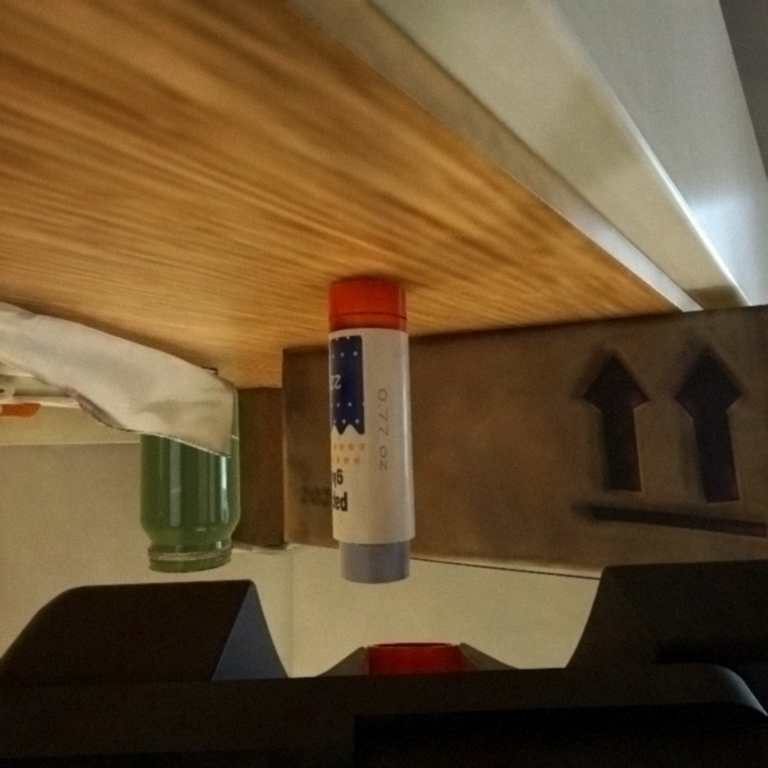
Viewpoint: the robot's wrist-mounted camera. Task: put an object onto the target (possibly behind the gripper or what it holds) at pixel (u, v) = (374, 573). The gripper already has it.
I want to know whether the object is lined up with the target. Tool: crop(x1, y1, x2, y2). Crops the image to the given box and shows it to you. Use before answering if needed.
crop(330, 510, 580, 760)
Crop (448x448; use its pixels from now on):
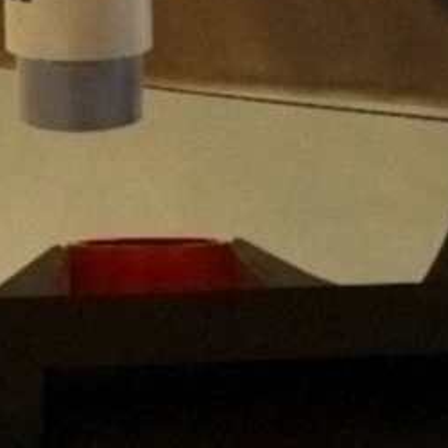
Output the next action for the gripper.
Swing the object's tail end 19° to the far side, pivoting on its leading end. Move the object 10.9 mm left and 6.5 mm to the far side. Then slide it straight on.
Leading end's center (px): [147, 241]
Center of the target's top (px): [80, 113]
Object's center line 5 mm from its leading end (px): [148, 276]
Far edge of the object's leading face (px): [144, 237]
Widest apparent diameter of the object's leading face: 164 px
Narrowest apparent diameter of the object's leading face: 9 px
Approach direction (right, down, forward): [-0.01, -1.00, 0.09]
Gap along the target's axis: 18.7 mm
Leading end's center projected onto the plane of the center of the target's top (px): [145, 123]
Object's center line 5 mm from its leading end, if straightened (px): [147, 273]
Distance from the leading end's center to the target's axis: 12.7 mm
